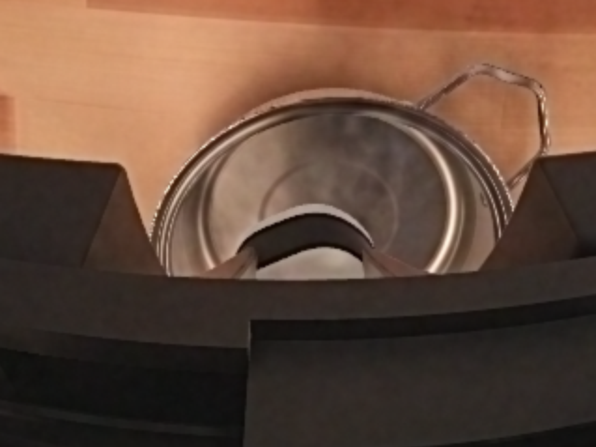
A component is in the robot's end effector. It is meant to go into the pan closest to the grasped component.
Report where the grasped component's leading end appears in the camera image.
(305, 261)
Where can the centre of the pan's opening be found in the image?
(336, 271)
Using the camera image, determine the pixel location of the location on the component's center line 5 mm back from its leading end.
(305, 270)
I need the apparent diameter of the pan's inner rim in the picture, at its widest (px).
364
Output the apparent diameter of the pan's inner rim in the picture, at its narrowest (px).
298
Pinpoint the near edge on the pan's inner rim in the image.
(321, 101)
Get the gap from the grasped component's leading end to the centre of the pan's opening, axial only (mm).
2
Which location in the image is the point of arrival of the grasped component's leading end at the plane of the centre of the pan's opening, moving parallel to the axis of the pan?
(304, 257)
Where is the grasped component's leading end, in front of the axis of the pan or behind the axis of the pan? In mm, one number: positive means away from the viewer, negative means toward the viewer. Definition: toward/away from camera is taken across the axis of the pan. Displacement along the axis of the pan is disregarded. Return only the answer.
-5
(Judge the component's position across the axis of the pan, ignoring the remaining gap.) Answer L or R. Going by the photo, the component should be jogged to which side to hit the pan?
R
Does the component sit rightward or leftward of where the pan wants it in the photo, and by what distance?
Leftward, 8 mm
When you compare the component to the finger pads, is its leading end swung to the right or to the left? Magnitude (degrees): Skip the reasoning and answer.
1 degree left
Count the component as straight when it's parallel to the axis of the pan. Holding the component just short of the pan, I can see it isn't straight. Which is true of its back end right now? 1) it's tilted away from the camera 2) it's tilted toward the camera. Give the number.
2
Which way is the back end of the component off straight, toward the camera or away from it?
Toward the camera, by 3°.
